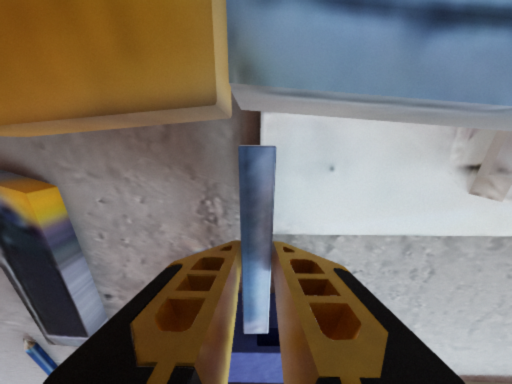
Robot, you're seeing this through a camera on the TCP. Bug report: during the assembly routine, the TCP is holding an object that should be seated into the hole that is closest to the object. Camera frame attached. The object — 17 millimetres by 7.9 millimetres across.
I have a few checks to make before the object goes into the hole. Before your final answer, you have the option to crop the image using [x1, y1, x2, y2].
[210, 224, 370, 384]
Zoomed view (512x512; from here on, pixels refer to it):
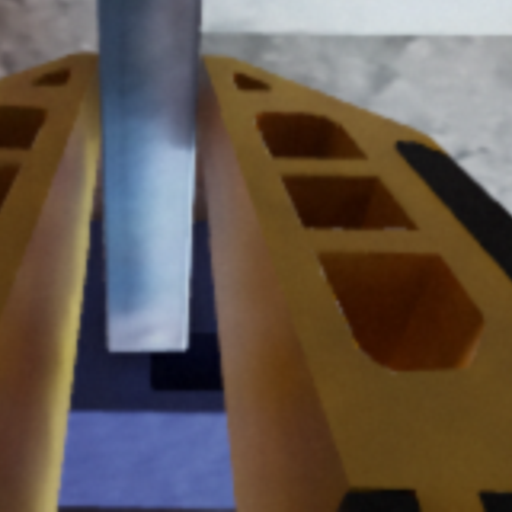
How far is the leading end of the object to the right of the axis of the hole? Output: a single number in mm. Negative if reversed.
-11
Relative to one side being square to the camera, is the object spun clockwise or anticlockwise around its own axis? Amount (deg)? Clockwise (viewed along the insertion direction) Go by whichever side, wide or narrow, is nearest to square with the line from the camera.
1° anticlockwise
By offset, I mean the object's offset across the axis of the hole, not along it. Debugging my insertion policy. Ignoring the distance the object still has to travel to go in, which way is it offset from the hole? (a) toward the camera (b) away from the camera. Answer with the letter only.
a
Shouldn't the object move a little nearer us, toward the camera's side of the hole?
No
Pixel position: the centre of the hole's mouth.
(193, 360)
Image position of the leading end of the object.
(146, 331)
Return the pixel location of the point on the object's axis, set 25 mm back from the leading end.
(147, 247)
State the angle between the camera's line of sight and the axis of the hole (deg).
29
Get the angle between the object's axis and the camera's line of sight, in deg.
31
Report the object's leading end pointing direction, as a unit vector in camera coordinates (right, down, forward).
[0.00, 0.95, 0.31]
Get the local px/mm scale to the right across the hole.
4.2
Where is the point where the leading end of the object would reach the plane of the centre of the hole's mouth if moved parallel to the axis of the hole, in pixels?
(147, 388)
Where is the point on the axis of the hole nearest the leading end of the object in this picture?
(195, 304)
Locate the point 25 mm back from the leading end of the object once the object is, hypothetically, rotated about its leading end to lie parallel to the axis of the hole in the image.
(146, 248)
